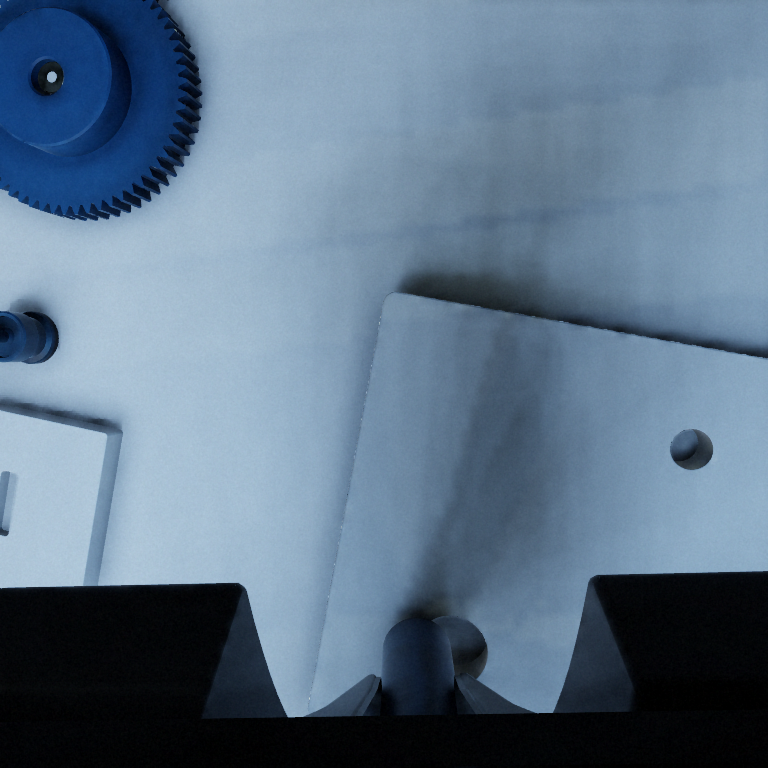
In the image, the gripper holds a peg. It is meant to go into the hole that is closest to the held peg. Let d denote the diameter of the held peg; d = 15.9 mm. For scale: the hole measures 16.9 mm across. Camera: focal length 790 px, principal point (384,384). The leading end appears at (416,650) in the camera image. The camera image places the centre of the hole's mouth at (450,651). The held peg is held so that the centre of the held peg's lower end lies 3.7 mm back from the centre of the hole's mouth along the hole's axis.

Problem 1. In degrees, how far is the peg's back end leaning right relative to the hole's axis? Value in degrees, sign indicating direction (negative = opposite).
7

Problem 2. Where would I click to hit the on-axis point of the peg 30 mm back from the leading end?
(418,709)

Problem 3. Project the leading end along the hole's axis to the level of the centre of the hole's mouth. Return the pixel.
(418,644)

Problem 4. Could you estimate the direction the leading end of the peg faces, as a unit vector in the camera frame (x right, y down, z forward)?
[0.03, -0.05, 1.00]

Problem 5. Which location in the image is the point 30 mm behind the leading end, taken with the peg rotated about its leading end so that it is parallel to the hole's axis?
(400,707)

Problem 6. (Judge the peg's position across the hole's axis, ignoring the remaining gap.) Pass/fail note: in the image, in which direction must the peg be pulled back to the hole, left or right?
Right

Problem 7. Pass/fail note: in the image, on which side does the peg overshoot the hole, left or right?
Left

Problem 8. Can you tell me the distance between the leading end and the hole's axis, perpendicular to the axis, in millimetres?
8 mm
